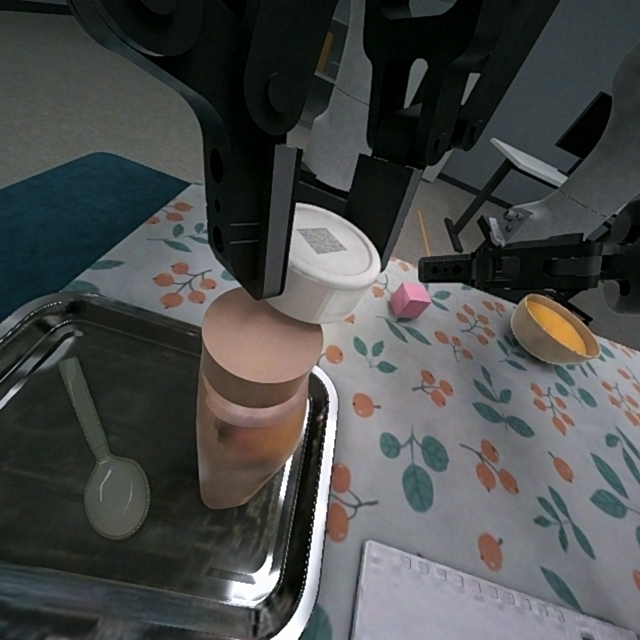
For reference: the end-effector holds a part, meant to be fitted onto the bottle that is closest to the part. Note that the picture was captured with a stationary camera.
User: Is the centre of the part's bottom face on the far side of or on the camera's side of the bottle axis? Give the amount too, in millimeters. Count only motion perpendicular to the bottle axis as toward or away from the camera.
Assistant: 23.9 mm to the far side
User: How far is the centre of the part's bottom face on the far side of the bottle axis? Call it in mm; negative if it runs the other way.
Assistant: 23.9
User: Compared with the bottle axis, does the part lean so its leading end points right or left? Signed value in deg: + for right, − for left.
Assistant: -3
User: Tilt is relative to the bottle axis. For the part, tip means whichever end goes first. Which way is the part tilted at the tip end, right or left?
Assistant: Left
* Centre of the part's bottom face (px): (306, 279)
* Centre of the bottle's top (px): (267, 327)
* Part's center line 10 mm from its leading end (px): (316, 258)
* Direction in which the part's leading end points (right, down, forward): [-0.37, 0.62, 0.70]
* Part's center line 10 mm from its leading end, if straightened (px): (315, 257)
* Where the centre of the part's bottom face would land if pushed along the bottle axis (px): (304, 286)
